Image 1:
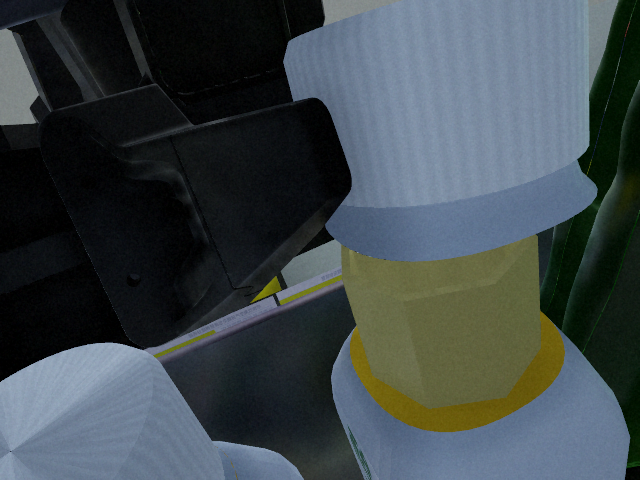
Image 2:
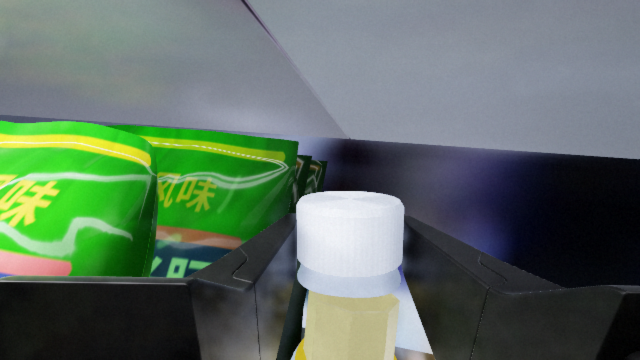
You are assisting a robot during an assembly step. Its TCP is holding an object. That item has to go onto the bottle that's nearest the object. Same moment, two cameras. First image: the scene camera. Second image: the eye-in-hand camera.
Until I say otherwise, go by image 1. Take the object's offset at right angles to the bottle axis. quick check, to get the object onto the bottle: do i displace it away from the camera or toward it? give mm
away from the camera, 0.9 mm
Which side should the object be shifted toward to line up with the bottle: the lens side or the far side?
the far side
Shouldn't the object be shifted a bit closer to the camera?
No
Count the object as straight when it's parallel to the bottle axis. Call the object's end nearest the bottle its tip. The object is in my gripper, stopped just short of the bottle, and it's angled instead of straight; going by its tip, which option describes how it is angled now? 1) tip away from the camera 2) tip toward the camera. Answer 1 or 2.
2
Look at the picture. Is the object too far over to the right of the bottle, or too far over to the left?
right
